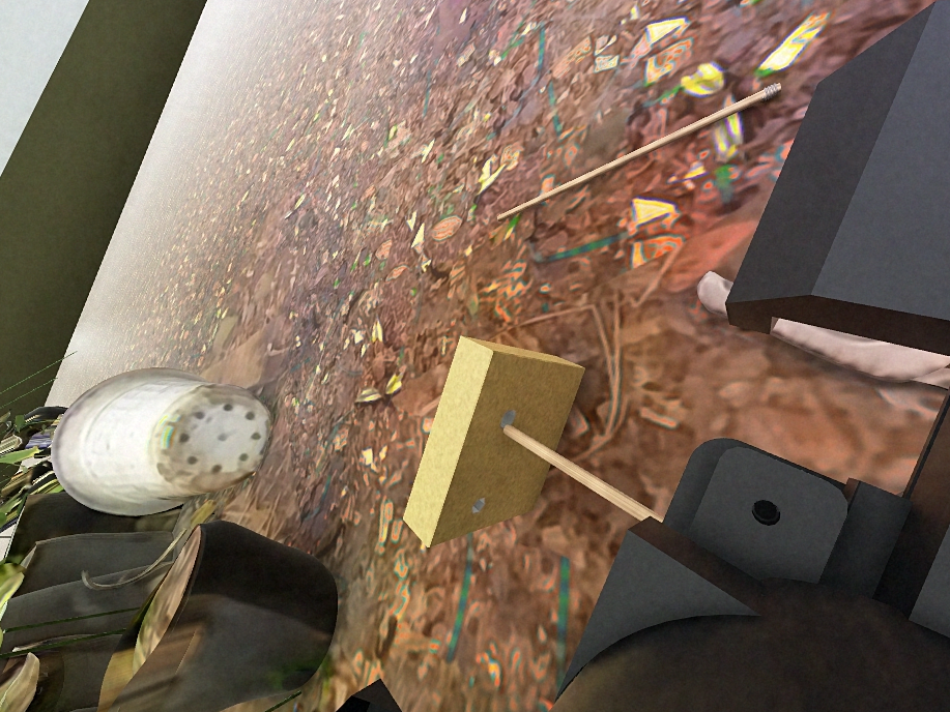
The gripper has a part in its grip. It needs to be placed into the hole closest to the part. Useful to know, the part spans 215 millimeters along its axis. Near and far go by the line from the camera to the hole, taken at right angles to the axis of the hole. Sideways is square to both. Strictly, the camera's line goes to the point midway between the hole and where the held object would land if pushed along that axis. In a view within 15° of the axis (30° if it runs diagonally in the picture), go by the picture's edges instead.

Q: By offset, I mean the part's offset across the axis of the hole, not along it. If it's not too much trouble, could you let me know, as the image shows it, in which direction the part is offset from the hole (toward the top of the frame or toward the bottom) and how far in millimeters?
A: Toward the bottom of the frame, 4.3 mm
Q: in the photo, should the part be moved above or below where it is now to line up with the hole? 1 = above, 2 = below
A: 1
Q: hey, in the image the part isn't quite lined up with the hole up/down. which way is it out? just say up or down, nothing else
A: down
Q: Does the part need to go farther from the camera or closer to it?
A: Farther from the camera, by 2.5 mm.
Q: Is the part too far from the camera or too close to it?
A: Too close to the camera, by 2.5 mm.
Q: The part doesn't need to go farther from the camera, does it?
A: Yes, it does.
